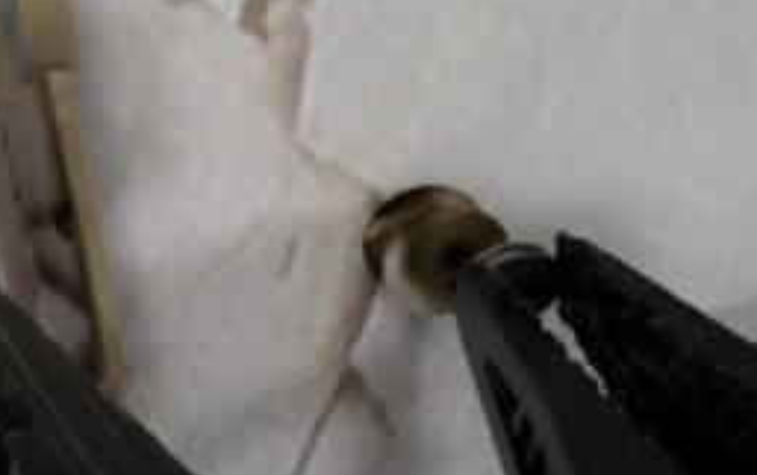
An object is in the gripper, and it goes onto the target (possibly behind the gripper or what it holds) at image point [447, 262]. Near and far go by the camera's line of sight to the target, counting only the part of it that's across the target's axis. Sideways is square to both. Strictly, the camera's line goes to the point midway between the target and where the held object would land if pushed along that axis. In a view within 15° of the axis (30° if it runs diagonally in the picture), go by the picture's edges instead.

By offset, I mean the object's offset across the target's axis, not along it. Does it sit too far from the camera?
Yes.
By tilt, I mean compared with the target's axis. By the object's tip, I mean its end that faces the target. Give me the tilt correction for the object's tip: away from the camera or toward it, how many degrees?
Away from the camera, 9°
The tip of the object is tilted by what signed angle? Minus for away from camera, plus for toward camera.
+9°
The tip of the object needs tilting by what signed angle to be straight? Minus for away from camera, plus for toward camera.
-9°
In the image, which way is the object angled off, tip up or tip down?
Tip up
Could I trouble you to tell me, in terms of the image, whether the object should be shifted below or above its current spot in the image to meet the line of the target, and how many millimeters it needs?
Below, 5.5 mm
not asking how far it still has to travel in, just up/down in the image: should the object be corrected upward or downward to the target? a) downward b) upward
a
